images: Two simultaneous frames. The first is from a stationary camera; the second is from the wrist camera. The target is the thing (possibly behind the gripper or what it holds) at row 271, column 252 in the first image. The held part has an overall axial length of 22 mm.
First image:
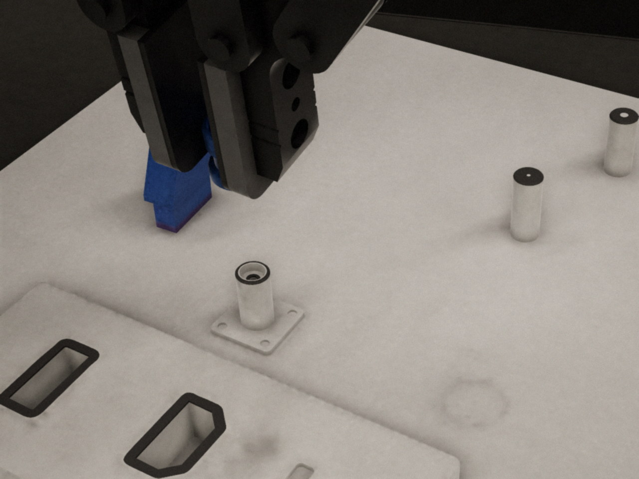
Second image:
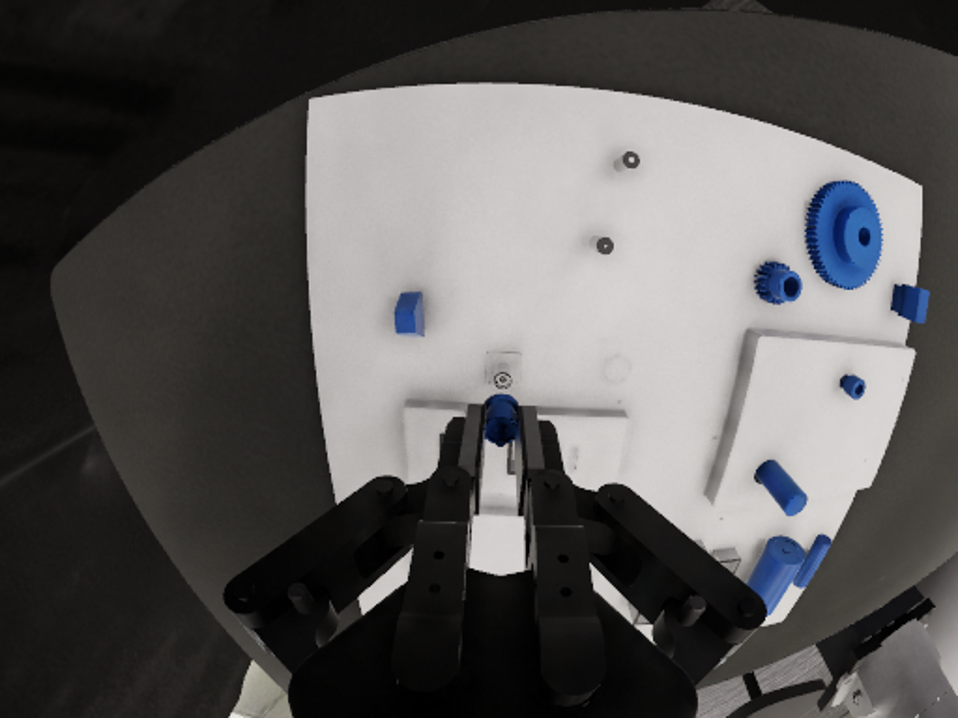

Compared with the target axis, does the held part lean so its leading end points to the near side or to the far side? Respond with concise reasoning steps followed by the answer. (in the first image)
If it were straight, the held part would be seen about 55° from end-on
It's seen about 46° from end-on
Its back end leans 55 - 46 = 9° to the near side, so its leading end points to the far side
Answer: far side
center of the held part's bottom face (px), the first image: [242, 170]
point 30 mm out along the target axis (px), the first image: [242, 168]
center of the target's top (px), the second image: [502, 381]
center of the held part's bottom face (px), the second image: [500, 407]
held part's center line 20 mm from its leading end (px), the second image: [500, 439]
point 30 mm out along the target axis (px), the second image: [500, 408]
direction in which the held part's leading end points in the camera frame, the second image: [0.05, -0.46, 0.88]
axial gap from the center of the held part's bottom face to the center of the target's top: 29.5 mm
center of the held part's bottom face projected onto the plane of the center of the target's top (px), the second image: [502, 381]
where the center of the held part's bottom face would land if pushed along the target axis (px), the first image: [252, 271]
